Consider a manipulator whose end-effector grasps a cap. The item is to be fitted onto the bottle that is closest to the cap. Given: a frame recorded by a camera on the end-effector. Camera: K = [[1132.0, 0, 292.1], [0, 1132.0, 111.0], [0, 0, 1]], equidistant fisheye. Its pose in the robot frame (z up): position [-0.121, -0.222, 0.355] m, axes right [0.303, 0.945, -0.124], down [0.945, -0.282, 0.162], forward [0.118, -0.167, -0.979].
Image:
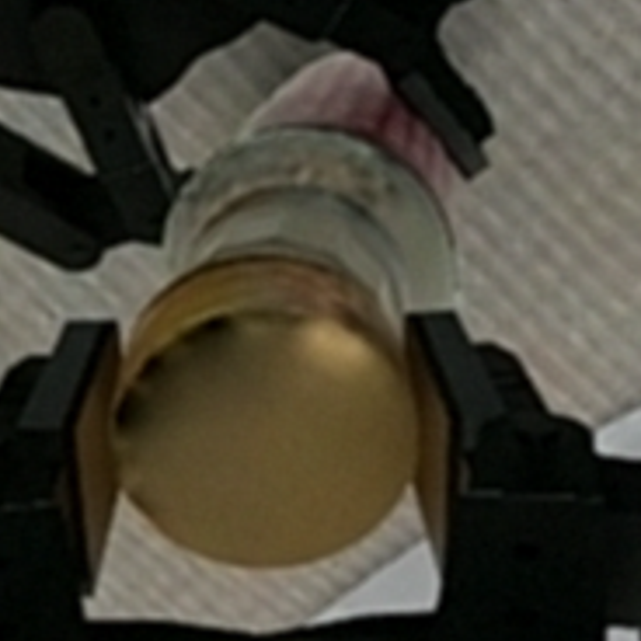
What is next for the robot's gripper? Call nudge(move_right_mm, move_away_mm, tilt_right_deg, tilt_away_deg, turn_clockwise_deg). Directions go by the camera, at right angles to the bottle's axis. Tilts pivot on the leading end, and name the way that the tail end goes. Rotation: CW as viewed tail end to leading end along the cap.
nudge(-0.4, -2.3, -10, -3, 0)
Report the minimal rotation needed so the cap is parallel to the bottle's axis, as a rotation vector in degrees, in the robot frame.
[6, -8, 0]
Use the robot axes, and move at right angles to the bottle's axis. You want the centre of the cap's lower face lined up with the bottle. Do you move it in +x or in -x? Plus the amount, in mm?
-x, 2.1 mm
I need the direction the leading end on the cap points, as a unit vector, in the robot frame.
[-0.14, -0.11, -0.98]
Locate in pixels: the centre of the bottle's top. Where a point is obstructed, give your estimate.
[274, 348]
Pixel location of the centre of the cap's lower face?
[264, 384]
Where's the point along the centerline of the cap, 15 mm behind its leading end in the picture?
[264, 439]
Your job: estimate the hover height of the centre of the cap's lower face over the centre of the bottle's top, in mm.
8.1 mm
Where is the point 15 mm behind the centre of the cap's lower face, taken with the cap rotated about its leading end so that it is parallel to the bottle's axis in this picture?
[246, 428]
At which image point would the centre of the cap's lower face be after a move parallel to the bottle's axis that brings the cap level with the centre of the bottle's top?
[272, 363]
